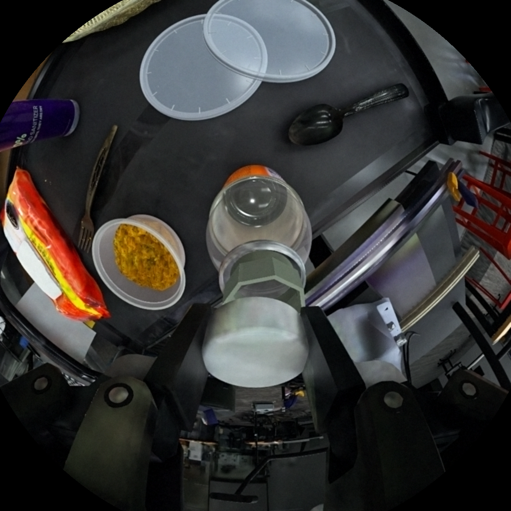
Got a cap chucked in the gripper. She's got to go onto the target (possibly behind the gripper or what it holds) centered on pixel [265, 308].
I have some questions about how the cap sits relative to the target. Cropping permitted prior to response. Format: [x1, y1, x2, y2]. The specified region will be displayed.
[170, 230, 350, 410]
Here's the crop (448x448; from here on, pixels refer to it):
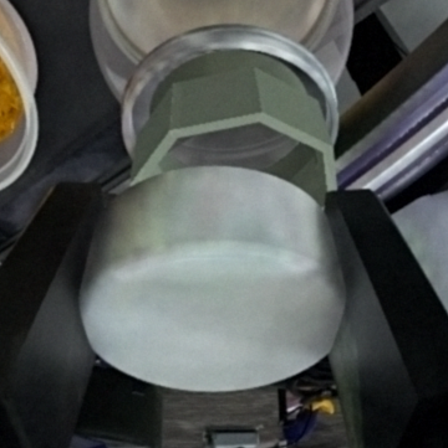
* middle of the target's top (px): (237, 195)
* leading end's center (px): (212, 257)
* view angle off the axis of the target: 48°
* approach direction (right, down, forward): [-0.02, -0.53, 0.85]
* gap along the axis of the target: 4.2 mm
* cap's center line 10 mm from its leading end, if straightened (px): (214, 318)
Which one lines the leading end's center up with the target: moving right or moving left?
right
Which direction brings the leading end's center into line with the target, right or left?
right
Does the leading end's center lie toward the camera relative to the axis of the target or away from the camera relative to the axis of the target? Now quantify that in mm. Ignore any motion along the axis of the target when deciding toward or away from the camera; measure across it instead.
away, 8.5 mm
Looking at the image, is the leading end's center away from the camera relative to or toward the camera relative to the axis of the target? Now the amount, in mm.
away, 8.5 mm
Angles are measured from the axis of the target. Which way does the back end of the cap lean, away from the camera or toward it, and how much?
Toward the camera, 5 degrees.
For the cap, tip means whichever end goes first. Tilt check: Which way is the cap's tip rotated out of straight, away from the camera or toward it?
The tip is rotated 5° away from the camera.
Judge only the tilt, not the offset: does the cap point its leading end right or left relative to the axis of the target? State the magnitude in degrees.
0°
